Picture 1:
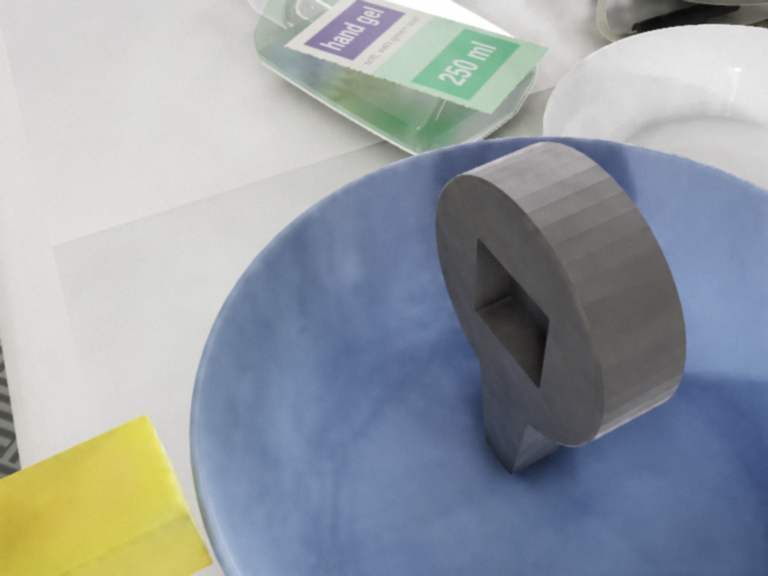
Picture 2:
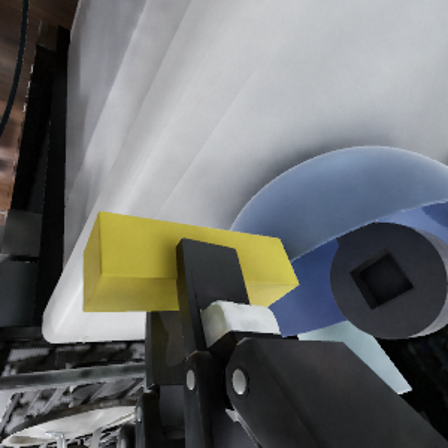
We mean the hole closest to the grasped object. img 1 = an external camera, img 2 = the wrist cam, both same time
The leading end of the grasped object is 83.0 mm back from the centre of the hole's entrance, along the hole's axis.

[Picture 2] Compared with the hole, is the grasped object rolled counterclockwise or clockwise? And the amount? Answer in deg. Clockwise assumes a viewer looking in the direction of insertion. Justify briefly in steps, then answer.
Across its leading end, its midline runs from (263,253) to (280,298)
Matched to the hole, that would run from (262,253) to (280,298)
So it's rolled about 1° clockwise
So: 1° clockwise
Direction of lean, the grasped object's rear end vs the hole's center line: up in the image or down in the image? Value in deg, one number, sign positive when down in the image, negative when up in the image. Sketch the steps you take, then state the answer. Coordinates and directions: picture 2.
Leading end at (271,274)
50 mm back along its center line: (174,268)
If it were straight, that would be at (173,270)
The difference has a component of 2.1 px up in the image
At about 2.64 px/mm, that's 2.1 / 2.64 = 0.8 mm
Its rear end leans asin(0.8 / 50) = 1° that way, so its leading end points down in the image
So: -1
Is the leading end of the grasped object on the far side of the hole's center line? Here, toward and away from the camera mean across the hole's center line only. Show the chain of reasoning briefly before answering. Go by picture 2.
Picture 2: leading end at (271,274), hole at (378,279)
Picture 1: leading end at (180,489), hole at (508,313)
Let g be the gap along the axis, d the offset away from picture 2's camera, and s the offset downward in picture 2
s ≈ 0.2 mm
In picture 2 it looks 43.6 mm out along the axis: 0.49 g + 0.87 d = 43.6
In picture 1 it looks 76.5 mm out along the axis: 0.92 g - 0.38 s = 76.5
Solving: g = 83.2 mm, d = 3.2 mm
So: Yes
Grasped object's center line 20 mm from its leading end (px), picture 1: (87,533)
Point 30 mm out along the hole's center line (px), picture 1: (396,367)
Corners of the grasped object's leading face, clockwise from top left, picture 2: (248,266), (280,237), (300,284), (263,310)
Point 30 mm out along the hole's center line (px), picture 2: (348,277)
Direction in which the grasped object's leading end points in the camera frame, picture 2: [0.85, 0.11, 0.52]
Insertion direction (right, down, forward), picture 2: [0.85, 0.10, 0.52]
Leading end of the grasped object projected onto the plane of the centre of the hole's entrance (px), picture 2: (372,279)
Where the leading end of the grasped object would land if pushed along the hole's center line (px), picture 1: (515,328)
